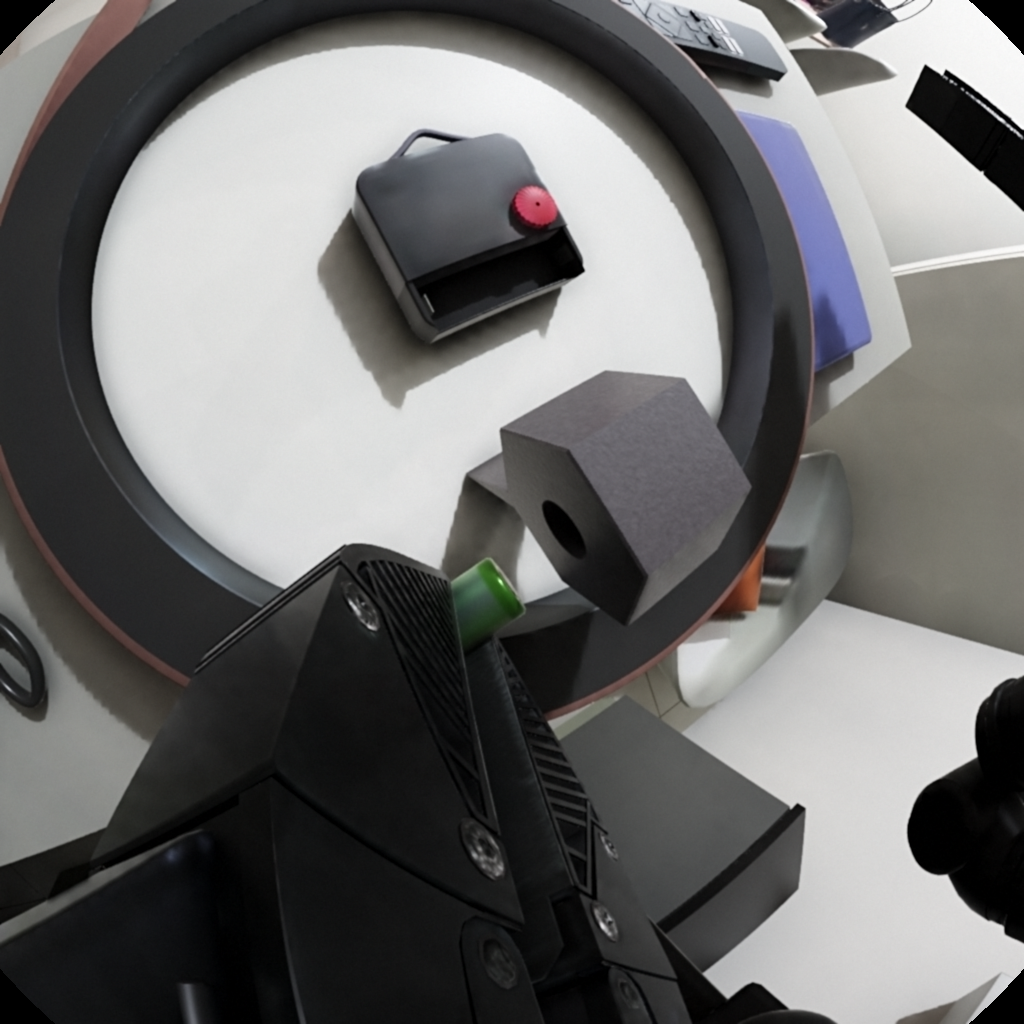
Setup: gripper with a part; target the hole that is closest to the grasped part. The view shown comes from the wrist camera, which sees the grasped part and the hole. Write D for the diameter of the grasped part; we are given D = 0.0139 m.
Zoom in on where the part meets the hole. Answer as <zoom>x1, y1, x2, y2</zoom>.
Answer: <zoom>470, 470, 670, 670</zoom>
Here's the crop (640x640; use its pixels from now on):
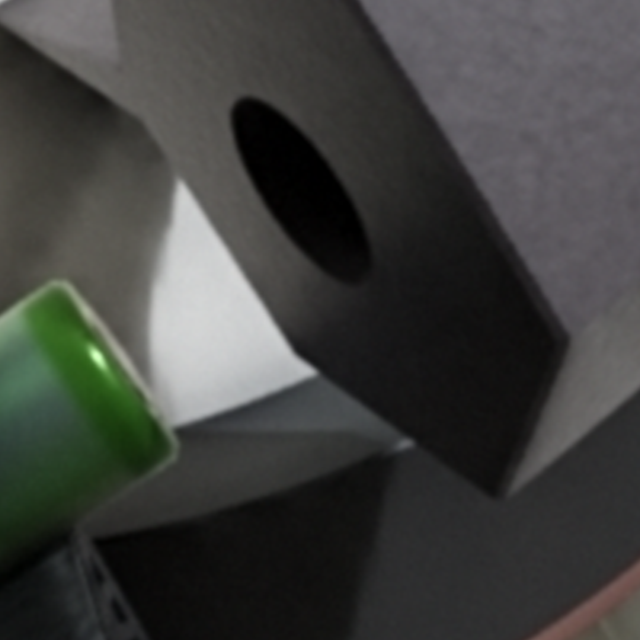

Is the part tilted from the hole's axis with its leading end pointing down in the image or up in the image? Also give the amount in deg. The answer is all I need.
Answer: 0°

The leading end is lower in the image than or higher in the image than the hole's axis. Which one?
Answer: lower

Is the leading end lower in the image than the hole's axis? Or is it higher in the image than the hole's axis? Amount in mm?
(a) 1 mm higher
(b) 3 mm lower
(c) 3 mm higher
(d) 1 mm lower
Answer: b

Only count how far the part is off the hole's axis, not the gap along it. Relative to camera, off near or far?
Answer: Far

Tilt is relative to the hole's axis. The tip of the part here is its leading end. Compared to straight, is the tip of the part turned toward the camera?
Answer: Yes

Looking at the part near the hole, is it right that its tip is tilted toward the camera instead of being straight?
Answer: Yes

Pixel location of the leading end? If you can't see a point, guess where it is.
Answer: [125, 361]

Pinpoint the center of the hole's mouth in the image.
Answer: [299, 193]

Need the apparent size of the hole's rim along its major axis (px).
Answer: 224 px

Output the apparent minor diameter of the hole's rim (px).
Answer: 76 px

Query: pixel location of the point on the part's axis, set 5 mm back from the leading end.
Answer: [62, 405]

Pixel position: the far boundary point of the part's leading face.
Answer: [130, 357]

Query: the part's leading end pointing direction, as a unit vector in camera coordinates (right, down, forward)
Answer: [0.82, -0.57, 0.03]

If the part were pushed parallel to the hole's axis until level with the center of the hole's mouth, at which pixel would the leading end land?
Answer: [309, 234]
